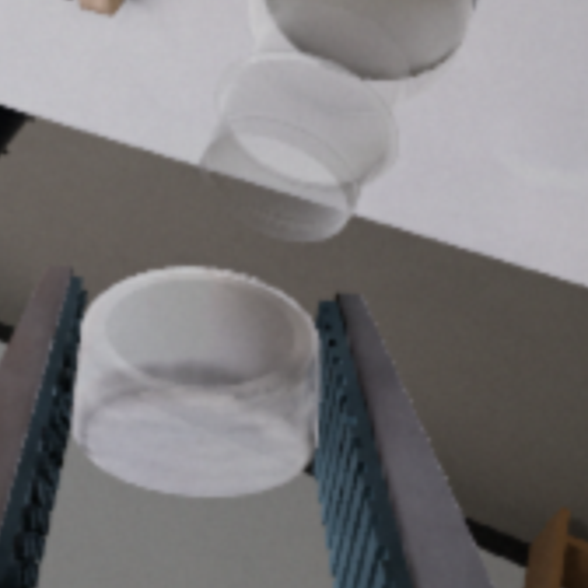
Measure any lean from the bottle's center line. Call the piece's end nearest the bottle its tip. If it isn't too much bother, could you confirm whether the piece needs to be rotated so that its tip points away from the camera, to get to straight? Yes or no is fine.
No
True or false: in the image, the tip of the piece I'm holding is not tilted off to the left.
False
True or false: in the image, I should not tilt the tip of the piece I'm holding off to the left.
True
